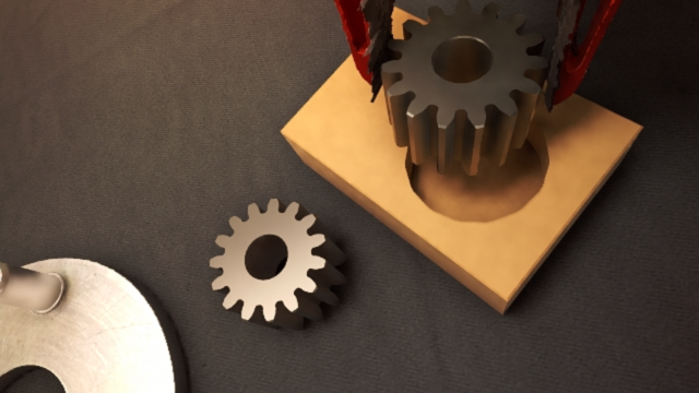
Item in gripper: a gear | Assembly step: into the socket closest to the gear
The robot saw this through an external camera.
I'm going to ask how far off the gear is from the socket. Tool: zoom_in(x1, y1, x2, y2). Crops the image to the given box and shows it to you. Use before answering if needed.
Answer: zoom_in(310, 20, 570, 280)
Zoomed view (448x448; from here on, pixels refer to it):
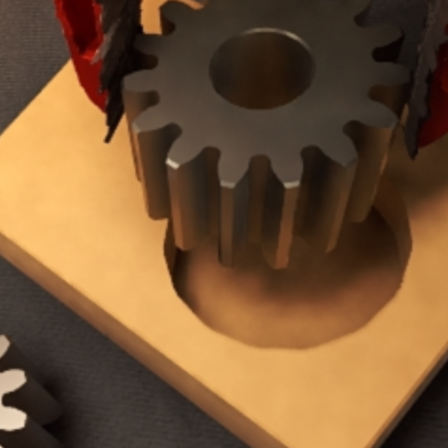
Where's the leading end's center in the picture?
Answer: (255, 166)
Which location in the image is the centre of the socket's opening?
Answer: (282, 237)
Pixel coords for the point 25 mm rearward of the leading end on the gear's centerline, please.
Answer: (261, 70)
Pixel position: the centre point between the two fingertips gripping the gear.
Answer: (259, 130)
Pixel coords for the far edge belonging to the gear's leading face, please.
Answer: (251, 73)
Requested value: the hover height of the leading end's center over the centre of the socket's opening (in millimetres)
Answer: 9 mm
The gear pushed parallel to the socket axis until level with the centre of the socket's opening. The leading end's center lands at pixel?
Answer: (256, 191)
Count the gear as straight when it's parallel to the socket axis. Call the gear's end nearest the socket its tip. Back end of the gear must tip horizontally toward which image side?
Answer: Left
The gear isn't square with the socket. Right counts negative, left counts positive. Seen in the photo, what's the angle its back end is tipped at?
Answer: -4°
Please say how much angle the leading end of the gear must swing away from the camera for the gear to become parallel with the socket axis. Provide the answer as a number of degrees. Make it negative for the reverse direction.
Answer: 3
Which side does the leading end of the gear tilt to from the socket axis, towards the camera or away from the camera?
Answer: Towards
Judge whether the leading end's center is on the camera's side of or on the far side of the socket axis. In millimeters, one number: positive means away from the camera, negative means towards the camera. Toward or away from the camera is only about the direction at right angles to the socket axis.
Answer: 10
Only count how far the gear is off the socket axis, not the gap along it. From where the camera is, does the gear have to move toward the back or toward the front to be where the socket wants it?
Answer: front
